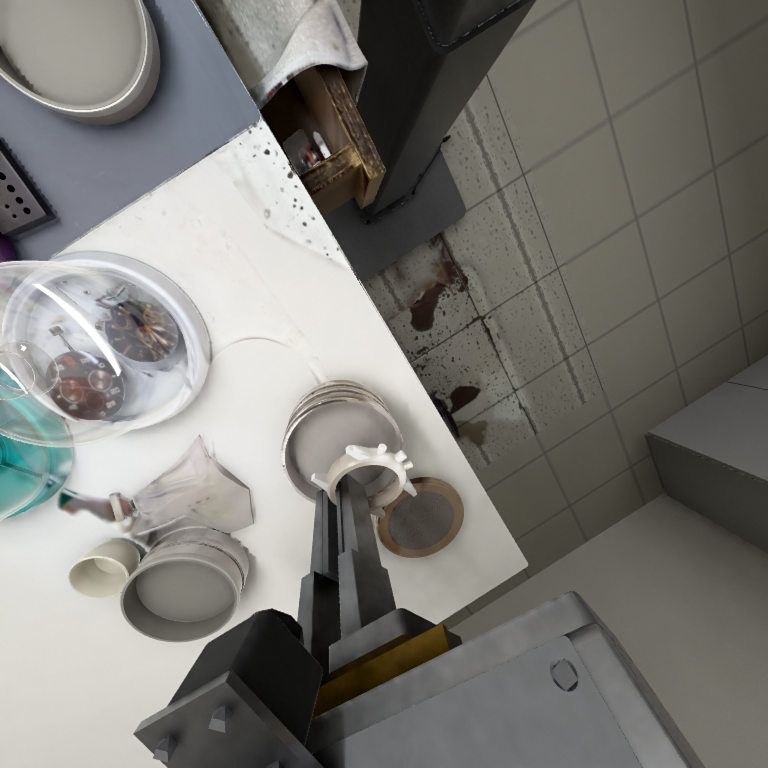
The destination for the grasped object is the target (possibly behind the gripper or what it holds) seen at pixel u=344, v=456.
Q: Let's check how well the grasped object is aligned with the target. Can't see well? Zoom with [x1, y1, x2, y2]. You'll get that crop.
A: [170, 270, 460, 560]
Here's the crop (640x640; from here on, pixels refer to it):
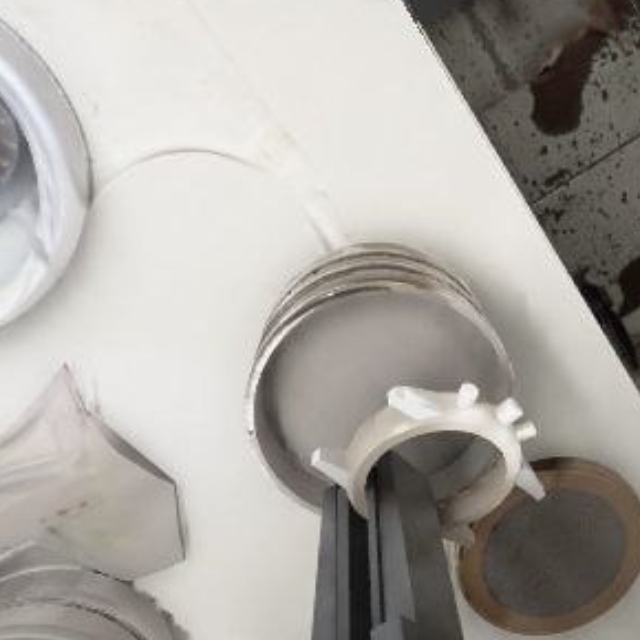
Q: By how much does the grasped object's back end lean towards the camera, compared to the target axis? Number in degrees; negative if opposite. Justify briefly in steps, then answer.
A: Leading end at (431, 450)
10 mm back along its center line: (437, 485)
If it were straight, that would be at (436, 475)
The difference has a component of 11.7 px further from the camera
At about 3.93 px/mm, that's 11.7 / 3.93 = 3.0 mm
Its back end leans asin(3.0 / 10) = 17° that way, so its leading end points nearer to the camera
Final answer: -17
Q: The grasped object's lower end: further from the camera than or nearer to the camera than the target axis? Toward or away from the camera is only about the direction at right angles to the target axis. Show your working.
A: Leading end at (431, 450), target at (384, 410)
Gap along the axis ≈ 15.7 mm
Pushed straight in, it lands at (425, 417)
Its miss has a component of 13.5 px further from the camera
Scale that way ≈ 3.52 px/mm
Offset = 13.5 / 3.52 = 3.8 mm
Final answer: Further
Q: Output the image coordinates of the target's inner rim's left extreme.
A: (254, 431)
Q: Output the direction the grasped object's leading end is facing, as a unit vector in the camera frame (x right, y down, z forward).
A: [-0.19, -0.53, 0.83]
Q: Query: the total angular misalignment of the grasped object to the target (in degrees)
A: 17 degrees
